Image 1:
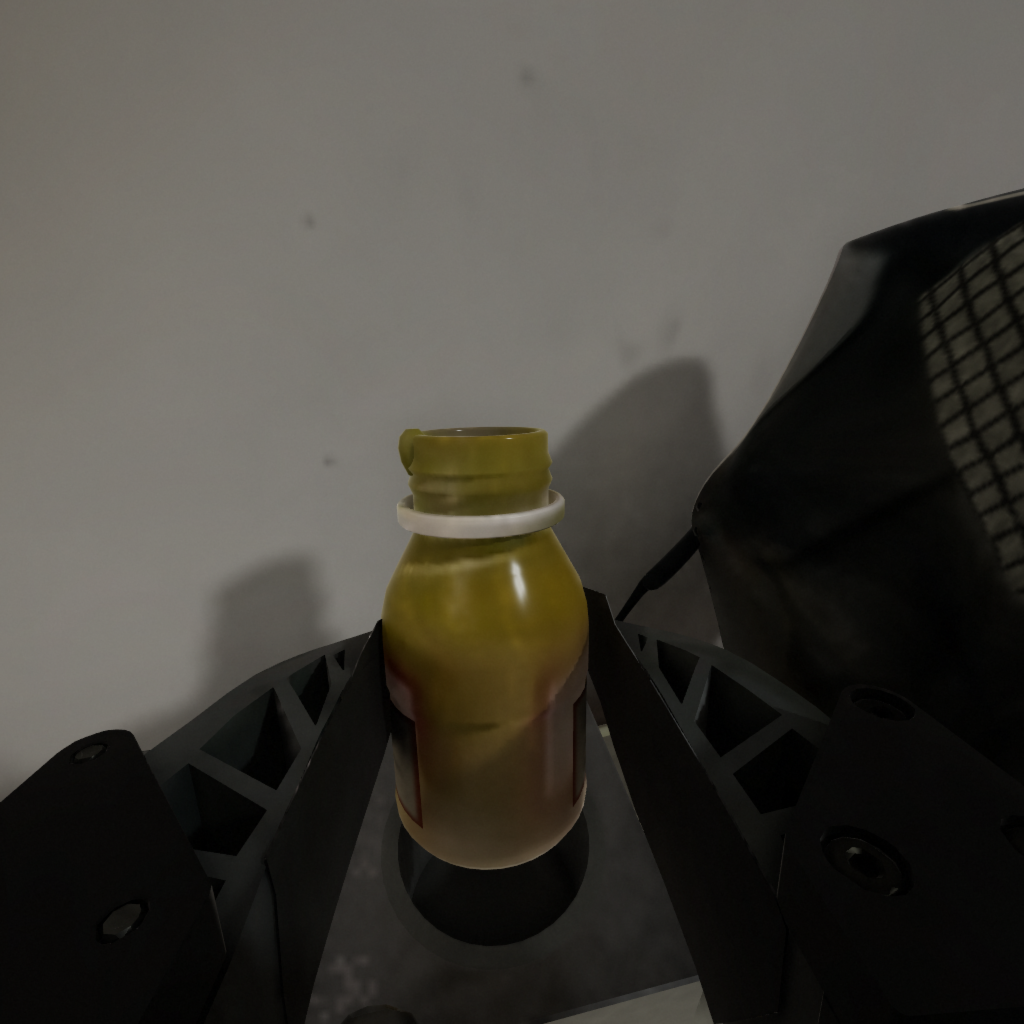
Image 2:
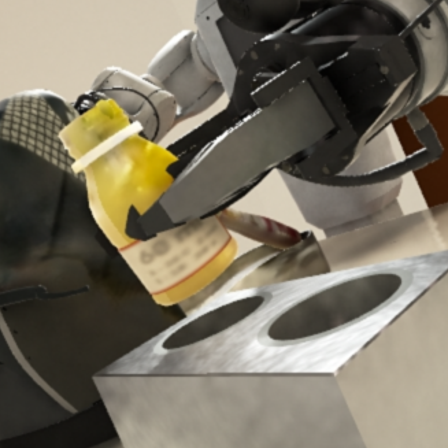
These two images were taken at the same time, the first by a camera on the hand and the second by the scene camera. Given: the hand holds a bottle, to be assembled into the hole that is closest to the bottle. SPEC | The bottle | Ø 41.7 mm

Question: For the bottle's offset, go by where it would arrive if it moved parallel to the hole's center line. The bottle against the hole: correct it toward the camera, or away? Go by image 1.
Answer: away

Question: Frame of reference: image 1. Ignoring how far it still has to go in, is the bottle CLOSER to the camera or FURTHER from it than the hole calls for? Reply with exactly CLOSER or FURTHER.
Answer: CLOSER

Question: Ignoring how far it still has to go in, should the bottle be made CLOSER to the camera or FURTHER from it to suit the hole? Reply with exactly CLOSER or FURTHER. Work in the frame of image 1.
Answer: FURTHER

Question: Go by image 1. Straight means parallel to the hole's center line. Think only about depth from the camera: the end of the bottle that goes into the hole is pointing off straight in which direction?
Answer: Toward the camera

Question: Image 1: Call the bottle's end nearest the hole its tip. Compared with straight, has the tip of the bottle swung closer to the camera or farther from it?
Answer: closer

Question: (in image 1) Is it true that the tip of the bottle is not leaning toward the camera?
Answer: No
